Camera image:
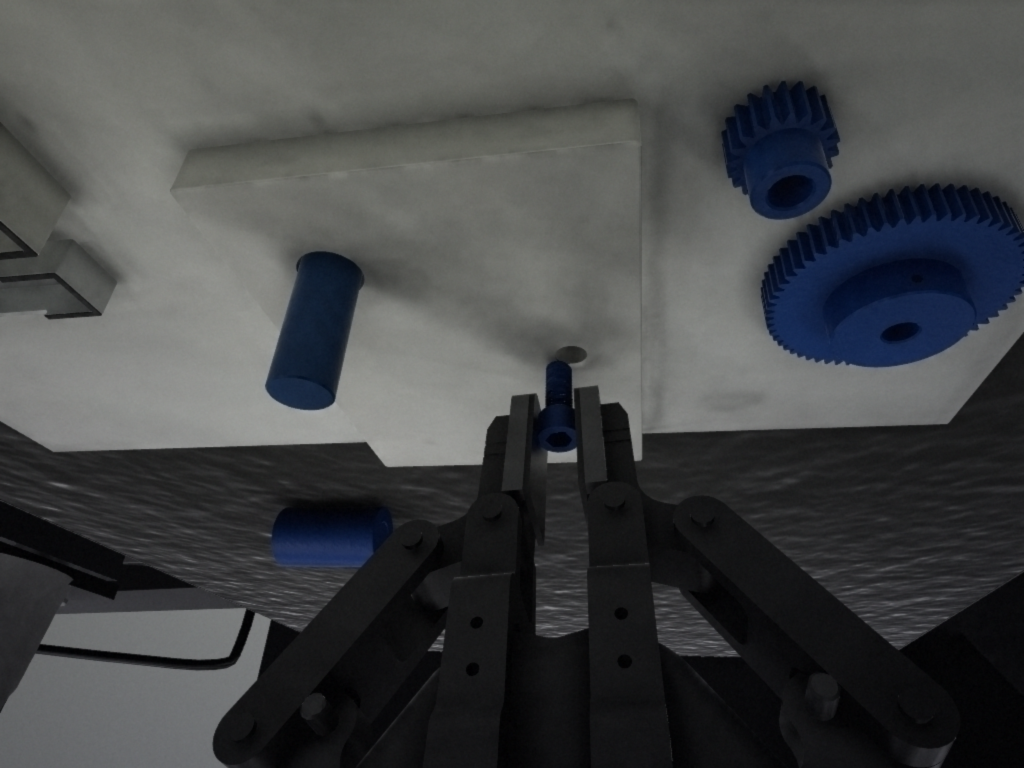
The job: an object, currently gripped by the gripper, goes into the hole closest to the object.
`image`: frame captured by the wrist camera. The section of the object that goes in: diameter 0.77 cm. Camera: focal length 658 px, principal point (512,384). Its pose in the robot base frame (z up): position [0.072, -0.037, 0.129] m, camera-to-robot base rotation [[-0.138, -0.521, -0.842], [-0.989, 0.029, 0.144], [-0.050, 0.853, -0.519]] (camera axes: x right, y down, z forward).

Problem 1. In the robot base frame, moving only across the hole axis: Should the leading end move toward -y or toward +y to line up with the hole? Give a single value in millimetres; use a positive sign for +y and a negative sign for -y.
-3.9
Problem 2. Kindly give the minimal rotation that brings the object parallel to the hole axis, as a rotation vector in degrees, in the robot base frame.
[-2, -11, 0]
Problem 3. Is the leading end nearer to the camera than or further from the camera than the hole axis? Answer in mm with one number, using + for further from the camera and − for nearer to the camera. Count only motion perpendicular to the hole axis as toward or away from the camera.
3.9
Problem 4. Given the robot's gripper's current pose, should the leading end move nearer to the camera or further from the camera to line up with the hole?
nearer
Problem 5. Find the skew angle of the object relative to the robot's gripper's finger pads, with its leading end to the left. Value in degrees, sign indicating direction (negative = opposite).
-1
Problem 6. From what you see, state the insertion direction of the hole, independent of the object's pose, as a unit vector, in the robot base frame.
[0.00, 0.00, -1.00]
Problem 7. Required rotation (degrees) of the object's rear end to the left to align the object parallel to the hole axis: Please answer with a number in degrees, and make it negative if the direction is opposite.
1
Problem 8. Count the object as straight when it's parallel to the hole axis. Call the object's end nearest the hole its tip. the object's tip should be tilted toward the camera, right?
yes
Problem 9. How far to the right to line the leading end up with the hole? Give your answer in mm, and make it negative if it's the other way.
3.7
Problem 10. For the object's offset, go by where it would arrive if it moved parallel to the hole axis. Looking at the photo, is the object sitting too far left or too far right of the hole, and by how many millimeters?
Too far left, 3.7 mm
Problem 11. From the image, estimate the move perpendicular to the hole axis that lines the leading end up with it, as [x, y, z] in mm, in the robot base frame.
[3.7, -3.9, 0.0]
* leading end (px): (558,369)
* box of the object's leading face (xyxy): [545, 360, 572, 378]
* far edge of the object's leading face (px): (558,378)
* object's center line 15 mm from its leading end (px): (558,407)
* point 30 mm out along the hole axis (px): (570,447)
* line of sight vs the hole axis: 56°
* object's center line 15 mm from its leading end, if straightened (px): (558,413)
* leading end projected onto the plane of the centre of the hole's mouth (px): (558,362)
